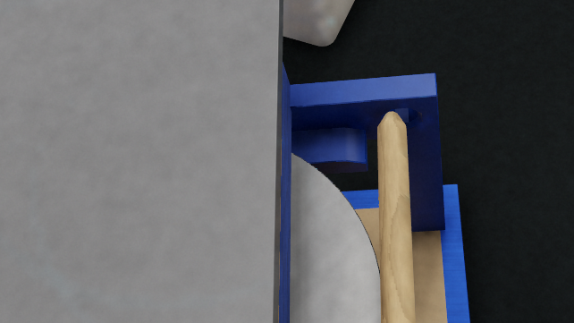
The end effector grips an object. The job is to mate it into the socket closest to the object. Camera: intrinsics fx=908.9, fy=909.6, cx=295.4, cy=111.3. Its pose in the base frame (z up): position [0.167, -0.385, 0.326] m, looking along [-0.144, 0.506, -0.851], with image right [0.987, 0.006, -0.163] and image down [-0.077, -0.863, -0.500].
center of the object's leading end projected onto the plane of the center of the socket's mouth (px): (391, 107)
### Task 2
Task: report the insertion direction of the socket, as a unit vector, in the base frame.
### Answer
[0.00, 1.00, 0.01]
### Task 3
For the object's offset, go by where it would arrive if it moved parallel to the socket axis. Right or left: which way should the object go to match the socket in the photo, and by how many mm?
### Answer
Right, 2.8 mm
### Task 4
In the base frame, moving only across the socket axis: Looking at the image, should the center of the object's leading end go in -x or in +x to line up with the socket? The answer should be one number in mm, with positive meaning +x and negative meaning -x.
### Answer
2.6
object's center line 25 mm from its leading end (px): (393, 182)
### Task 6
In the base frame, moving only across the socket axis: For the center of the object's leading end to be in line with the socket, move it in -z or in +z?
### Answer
-z
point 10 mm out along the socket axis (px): (403, 148)
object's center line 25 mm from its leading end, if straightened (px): (395, 195)
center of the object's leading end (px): (391, 114)
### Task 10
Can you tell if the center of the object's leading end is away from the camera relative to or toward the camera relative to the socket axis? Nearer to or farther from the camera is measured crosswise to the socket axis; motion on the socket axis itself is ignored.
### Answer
toward
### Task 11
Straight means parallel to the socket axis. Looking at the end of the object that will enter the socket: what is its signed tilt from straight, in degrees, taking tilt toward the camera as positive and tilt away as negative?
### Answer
-14°
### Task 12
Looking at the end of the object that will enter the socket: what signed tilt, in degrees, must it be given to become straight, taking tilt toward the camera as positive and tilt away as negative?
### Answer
14°
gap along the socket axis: 2.6 mm
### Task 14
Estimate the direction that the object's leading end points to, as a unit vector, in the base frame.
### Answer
[0.00, 0.97, -0.24]
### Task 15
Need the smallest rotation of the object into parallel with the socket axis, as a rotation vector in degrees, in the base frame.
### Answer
[14, 0, 0]
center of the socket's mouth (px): (401, 118)
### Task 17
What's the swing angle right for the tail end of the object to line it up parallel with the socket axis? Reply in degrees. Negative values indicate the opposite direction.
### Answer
1
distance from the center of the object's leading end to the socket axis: 7.6 mm
